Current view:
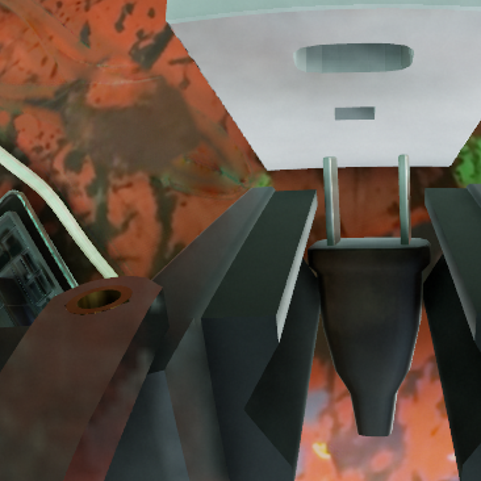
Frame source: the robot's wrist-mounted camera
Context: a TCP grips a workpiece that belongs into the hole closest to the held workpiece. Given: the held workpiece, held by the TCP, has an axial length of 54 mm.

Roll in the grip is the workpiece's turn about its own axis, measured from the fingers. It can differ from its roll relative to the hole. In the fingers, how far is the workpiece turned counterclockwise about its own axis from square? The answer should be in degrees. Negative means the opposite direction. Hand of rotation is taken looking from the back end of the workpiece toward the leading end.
8
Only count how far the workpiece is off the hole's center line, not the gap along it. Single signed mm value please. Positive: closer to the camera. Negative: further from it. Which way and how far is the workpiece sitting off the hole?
4
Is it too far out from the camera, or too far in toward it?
Too far in toward the camera, 4 mm.
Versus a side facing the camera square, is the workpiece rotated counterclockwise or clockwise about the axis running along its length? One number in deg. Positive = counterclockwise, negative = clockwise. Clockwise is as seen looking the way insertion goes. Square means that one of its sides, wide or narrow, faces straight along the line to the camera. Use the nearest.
8
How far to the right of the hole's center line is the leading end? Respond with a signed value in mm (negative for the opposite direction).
2
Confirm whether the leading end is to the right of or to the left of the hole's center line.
Right
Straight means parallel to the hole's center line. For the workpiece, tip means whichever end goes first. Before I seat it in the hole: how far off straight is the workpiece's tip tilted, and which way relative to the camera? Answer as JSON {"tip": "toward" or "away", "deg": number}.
{"tip": "toward", "deg": 15}
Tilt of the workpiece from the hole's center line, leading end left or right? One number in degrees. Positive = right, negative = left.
-1
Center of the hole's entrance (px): (353, 58)
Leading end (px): (366, 154)
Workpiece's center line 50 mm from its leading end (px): (374, 412)
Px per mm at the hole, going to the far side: 2.0
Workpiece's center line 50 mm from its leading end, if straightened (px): (372, 434)
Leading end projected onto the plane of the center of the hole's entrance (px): (363, 49)
